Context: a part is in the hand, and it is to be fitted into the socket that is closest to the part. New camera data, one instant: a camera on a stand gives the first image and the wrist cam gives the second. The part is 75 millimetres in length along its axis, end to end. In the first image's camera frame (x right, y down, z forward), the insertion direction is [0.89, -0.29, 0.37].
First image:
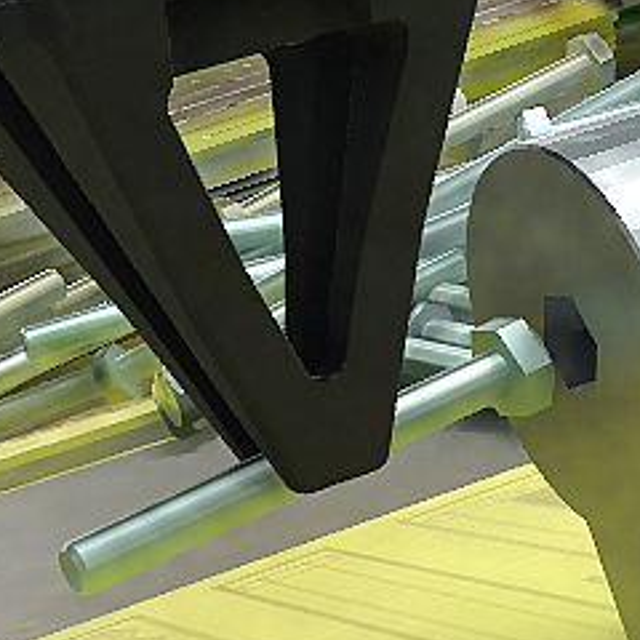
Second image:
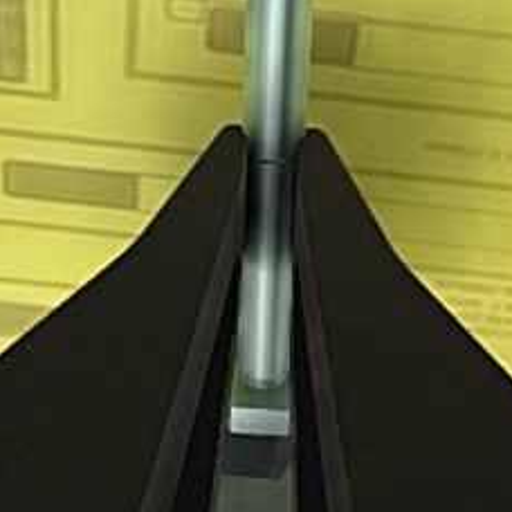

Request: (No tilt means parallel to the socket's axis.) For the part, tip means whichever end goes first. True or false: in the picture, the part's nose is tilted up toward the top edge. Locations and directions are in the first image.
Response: True
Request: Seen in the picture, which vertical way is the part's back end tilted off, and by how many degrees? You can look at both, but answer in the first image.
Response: Down, 5°
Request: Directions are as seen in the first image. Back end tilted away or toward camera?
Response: toward
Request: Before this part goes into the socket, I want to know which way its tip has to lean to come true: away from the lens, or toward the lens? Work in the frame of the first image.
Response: Toward the lens
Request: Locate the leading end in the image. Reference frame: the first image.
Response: [528, 359]
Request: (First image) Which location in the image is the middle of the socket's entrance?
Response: [569, 343]
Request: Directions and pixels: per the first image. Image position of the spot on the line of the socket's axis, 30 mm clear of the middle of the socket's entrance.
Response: [385, 407]
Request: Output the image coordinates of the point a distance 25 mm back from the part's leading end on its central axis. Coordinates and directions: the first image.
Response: [383, 426]
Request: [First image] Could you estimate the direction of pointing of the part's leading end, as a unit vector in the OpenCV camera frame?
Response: [0.84, -0.36, 0.40]
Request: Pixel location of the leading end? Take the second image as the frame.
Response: [261, 395]
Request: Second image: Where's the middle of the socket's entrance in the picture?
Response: [253, 427]
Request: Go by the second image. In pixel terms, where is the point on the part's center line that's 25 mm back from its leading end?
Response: [268, 253]
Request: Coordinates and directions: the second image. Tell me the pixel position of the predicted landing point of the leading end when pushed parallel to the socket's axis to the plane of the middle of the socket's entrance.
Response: [258, 426]
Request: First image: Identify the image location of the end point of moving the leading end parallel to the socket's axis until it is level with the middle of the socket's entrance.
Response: [568, 345]
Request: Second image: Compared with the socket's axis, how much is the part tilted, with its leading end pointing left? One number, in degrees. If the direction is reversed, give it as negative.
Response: -3
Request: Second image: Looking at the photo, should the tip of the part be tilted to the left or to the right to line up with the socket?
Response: To the left.
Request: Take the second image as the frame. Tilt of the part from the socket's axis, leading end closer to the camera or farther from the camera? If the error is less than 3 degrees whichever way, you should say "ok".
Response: Closer
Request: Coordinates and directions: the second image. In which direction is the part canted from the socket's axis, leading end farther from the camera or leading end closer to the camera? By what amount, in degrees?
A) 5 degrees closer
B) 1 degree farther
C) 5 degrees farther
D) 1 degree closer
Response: A
